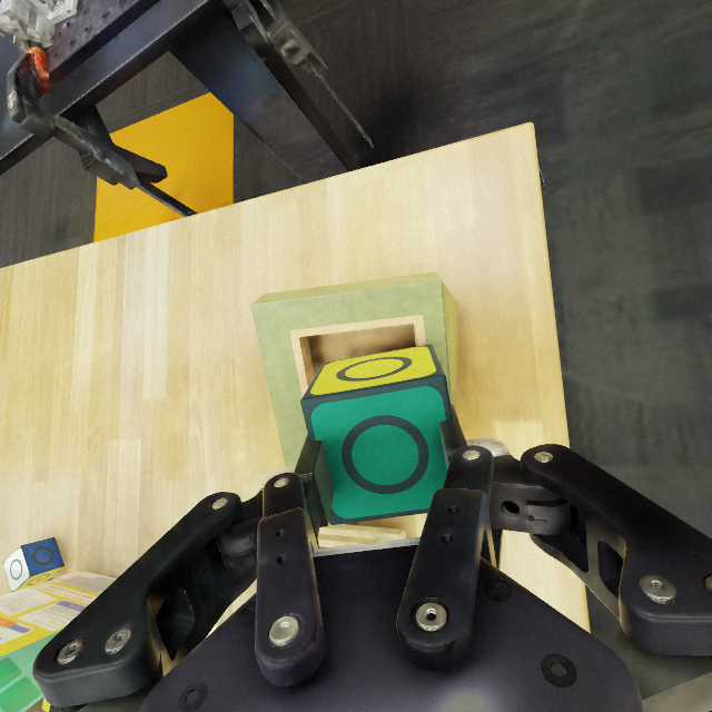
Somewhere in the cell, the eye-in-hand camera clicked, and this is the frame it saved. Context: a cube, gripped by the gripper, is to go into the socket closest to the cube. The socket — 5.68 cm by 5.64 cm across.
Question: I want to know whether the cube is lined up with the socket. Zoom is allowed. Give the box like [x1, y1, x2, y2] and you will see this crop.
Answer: [220, 230, 490, 500]
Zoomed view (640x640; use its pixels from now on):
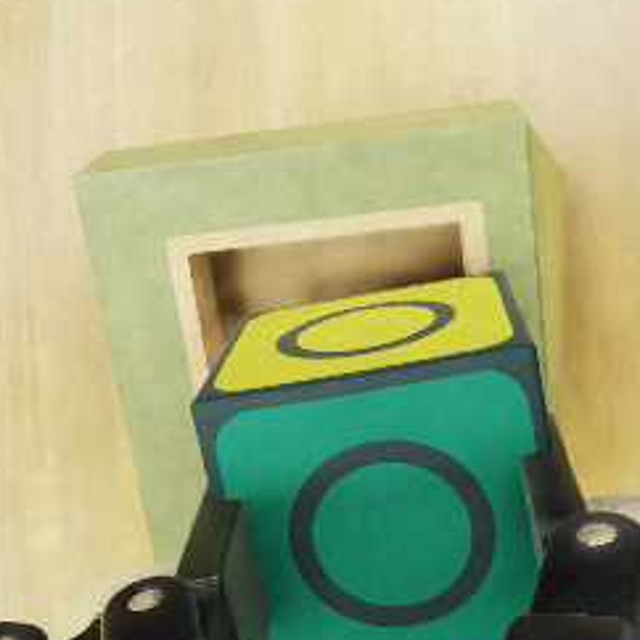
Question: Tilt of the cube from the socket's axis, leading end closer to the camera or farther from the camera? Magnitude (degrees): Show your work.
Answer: If it were straight, the cube would be seen about 25° from end-on
It's seen about 20° from end-on
Its rear end leans 25 - 20 = 5° closer to the camera, so its leading end points farther from the camera
So: Farther, 5°
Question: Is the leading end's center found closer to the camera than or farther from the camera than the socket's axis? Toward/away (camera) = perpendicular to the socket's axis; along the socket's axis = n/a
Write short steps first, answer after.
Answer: Leading end at (395, 415), socket at (342, 366)
Gap along the axis ≈ 5.8 mm
Pushed straight in, it lands at (394, 403)
Its miss has a component of 35.4 px farther from the camera
Scale that way ≈ 4.37 px/mm
Offset = 35.4 / 4.37 = 8.1 mm
So: Farther
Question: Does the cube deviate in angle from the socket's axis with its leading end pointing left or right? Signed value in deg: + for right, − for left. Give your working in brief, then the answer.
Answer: Leading end at (395, 415)
50 mm back along its center line: (389, 521)
If it were straight, that would be at (399, 548)
The difference has a component of 11.1 px left
At about 6.28 px/mm, that's 11.1 / 6.28 = 1.8 mm
Its rear end leans asin(1.8 / 50) = 2° that way, so its leading end points right
So: 2
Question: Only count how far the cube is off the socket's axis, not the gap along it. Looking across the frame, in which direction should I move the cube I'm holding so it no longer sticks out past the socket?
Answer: To the left.
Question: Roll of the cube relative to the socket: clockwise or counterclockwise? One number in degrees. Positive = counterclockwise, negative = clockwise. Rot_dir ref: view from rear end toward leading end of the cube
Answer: 4
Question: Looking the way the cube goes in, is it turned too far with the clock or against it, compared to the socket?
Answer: Against it
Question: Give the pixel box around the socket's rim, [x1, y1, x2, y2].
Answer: [185, 220, 489, 498]
